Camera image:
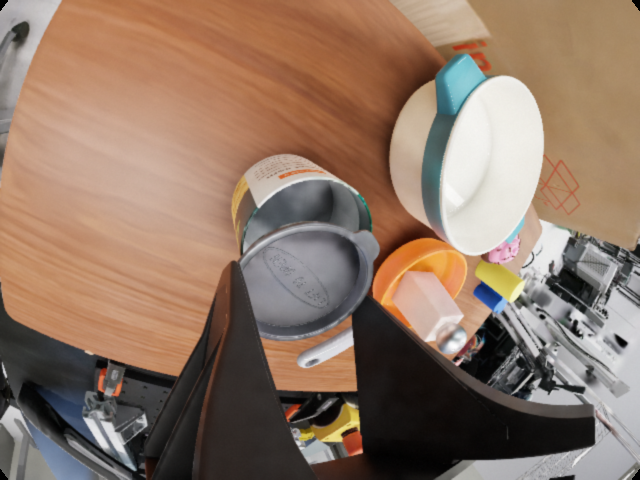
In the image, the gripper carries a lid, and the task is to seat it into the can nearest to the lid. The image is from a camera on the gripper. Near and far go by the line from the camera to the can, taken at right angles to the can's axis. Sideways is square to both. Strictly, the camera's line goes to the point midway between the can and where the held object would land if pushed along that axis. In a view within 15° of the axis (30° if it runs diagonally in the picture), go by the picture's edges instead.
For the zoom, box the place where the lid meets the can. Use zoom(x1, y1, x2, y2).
zoom(100, 150, 400, 450)
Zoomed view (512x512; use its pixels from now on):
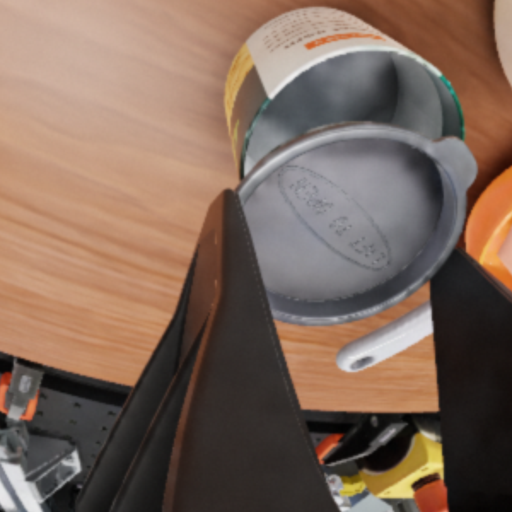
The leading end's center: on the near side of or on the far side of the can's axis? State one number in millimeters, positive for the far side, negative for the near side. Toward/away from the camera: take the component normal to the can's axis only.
8.7
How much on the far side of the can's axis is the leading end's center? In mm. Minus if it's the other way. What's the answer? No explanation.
8.7
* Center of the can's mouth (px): (360, 165)
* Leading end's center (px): (341, 222)
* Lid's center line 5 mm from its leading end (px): (346, 234)
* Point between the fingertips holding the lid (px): (347, 228)
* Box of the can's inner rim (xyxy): [243, 50, 461, 257]
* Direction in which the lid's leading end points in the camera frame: [-0.31, -0.51, 0.80]
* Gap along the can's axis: 5.5 mm
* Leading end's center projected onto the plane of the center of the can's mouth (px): (335, 211)
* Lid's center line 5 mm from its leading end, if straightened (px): (347, 233)
